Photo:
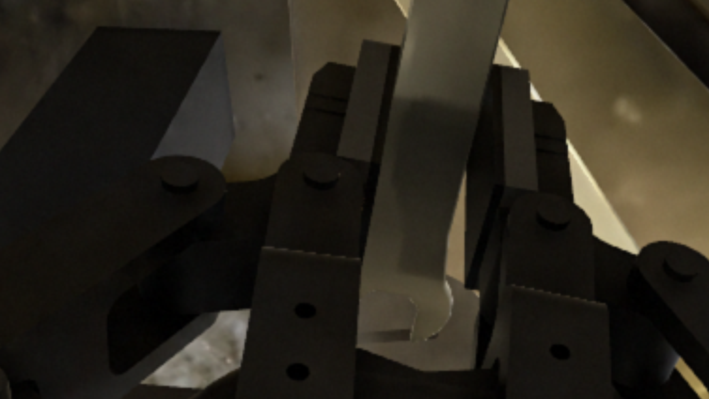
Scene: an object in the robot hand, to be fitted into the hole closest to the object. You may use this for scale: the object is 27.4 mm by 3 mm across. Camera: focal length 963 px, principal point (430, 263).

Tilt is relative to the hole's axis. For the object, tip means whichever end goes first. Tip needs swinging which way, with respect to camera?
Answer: Toward the camera.

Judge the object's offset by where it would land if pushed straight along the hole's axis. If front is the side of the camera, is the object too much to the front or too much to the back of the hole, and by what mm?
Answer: Too much to the front, 5.3 mm.

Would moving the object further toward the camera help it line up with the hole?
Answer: No

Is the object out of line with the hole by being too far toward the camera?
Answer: Yes

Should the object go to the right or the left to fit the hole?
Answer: It should go to the left.

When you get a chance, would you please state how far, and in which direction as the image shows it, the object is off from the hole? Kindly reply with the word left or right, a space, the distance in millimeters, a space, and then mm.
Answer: right 1.1 mm

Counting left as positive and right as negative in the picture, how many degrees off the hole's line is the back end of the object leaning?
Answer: -16°

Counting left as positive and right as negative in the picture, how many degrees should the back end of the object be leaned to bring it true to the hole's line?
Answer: 16°

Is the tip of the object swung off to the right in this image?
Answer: No.
